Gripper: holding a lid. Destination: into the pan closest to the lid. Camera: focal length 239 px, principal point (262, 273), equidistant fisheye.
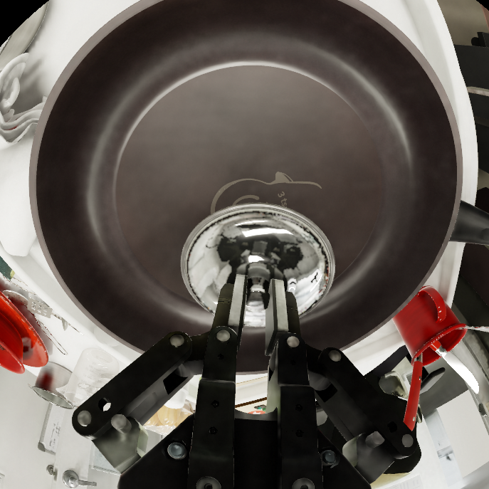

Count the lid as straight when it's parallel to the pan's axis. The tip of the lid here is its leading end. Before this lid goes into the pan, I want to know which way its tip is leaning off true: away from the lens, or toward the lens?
Away from the lens
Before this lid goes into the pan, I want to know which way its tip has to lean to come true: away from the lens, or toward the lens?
Toward the lens
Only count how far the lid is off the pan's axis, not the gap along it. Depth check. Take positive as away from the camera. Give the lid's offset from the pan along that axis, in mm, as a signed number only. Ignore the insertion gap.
+13
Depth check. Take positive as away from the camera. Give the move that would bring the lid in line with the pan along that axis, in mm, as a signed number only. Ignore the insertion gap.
-13
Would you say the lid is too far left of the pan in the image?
Yes
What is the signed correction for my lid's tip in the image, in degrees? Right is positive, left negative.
-7°
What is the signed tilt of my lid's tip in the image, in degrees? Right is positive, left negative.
7°
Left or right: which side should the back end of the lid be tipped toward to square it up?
Right
